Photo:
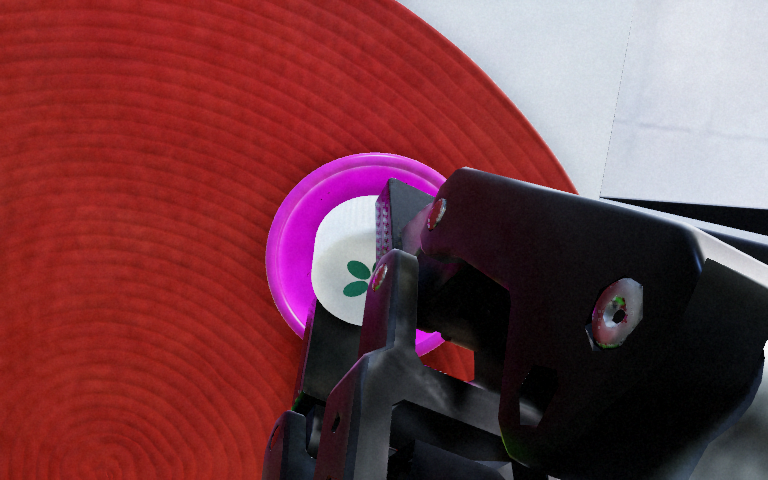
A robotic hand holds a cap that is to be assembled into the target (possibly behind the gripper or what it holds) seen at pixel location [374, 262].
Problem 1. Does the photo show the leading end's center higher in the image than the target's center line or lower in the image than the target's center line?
higher

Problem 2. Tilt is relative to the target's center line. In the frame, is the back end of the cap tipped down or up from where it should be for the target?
down

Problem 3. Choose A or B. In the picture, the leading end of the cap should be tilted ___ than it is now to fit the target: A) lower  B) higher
A
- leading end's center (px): [373, 244]
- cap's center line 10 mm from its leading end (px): [373, 266]
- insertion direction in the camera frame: [-0.01, -0.14, 0.99]
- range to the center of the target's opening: 17.0 cm
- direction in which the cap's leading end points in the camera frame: [-0.02, -0.54, 0.84]
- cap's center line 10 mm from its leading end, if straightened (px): [372, 250]
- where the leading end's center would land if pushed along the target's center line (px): [373, 239]
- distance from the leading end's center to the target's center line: 6.3 mm
